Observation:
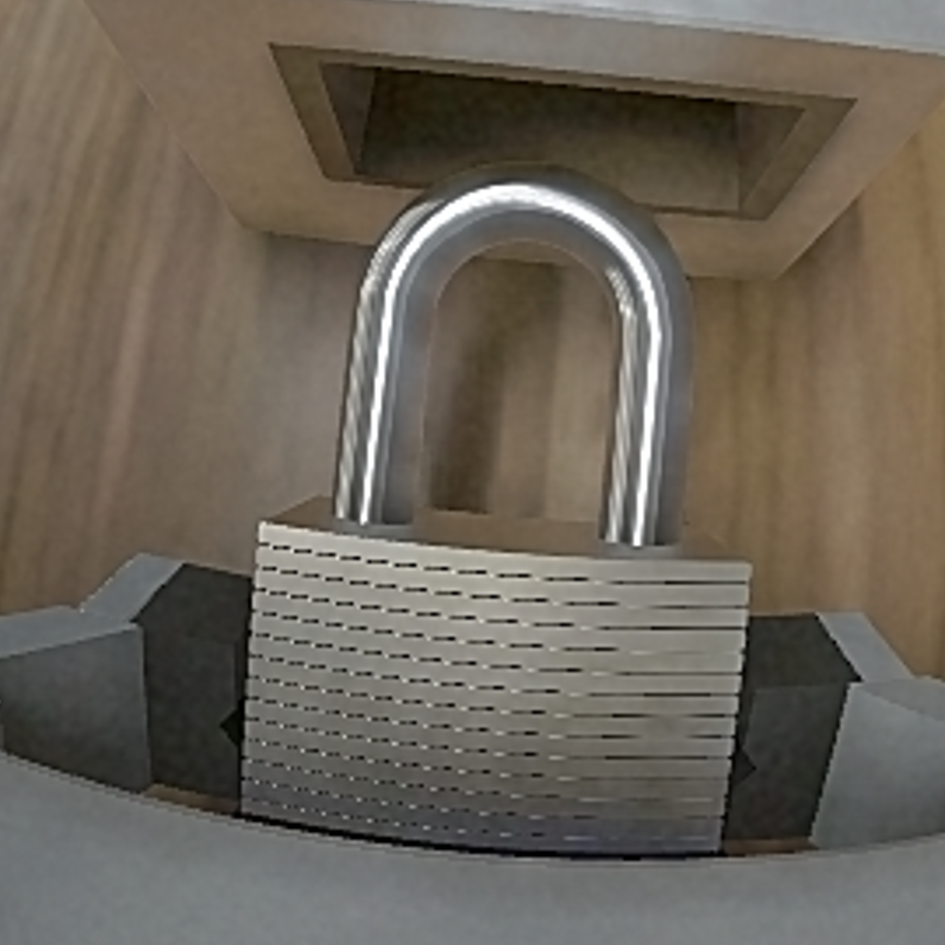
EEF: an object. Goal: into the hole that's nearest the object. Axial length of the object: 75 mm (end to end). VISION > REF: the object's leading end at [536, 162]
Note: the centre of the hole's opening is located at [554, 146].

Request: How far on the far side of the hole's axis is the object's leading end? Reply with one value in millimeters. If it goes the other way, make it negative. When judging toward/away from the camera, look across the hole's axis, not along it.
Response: 0.3
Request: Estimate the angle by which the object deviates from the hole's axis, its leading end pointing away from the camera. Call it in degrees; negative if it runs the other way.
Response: -8.7
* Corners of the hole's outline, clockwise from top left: [316, 60], [806, 107], [737, 211], [355, 175]
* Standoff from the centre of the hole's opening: 1.8 mm
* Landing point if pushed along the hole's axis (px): [538, 146]
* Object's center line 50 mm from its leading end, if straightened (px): [485, 682]
